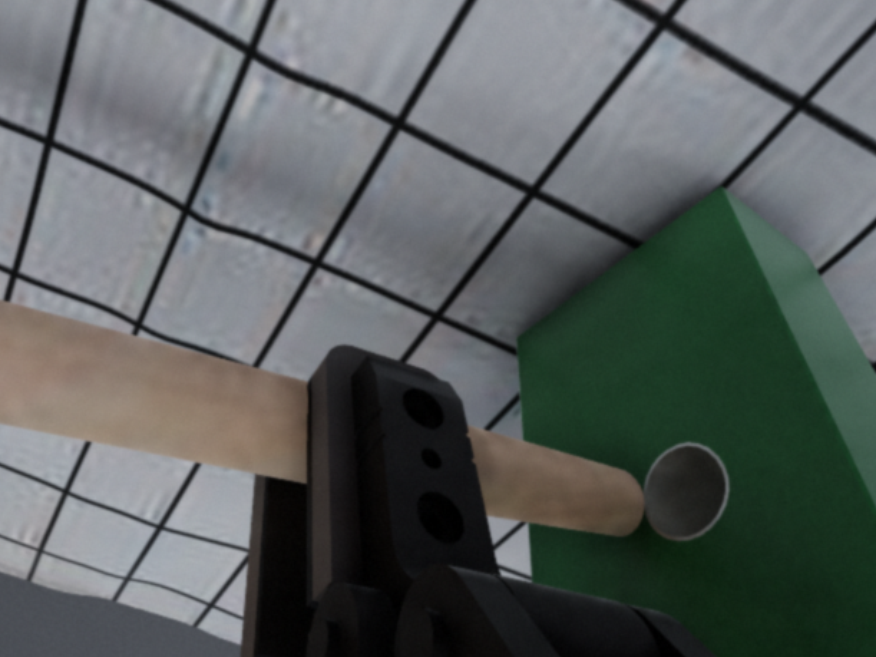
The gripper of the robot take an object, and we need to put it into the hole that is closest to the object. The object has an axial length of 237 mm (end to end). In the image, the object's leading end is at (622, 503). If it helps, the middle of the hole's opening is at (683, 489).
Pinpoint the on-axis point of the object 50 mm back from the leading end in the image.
(400, 452)
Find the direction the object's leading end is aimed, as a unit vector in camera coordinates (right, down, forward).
[0.88, 0.30, 0.37]
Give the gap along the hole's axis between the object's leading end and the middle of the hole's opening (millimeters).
3 mm
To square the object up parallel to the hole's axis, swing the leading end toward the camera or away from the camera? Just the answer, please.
Toward
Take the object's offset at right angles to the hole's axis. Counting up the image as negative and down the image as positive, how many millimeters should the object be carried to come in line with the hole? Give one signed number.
-8 mm
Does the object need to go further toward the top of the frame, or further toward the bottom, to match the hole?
Further toward the top
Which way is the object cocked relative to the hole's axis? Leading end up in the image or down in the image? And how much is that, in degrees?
Up, 12 degrees
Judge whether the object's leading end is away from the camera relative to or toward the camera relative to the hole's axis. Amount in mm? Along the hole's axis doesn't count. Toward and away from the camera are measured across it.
Away, 8 mm
